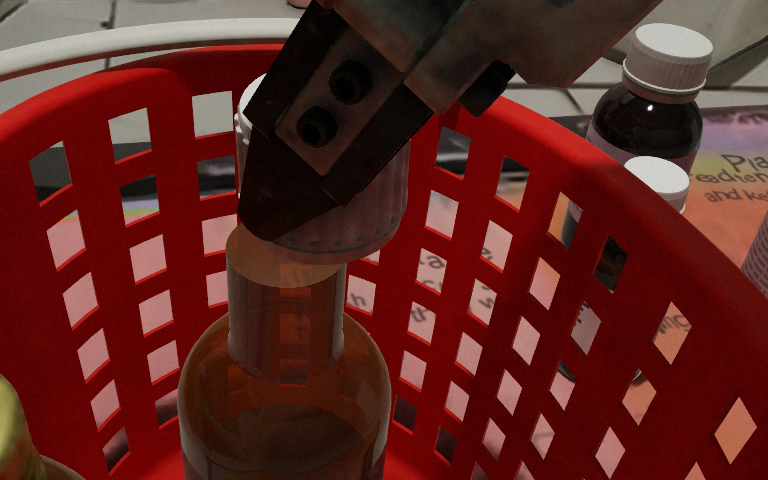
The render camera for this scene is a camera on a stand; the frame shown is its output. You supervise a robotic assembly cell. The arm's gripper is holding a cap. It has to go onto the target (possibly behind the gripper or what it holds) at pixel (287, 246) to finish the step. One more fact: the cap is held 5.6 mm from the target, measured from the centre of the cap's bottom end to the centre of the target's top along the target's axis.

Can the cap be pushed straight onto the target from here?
Not yet. Tilt the cap's tail end 2° right and 3° away from the camera, pivoting on its leading end. Move the cap 7.0 mm left and 4.1 mm towards the camera. Then slide it straight on.
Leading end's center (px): (323, 212)
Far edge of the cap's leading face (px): (323, 165)
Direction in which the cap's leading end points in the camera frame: [-0.05, 0.74, 0.67]
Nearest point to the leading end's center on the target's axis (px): (287, 224)
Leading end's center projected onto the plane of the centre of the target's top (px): (322, 234)
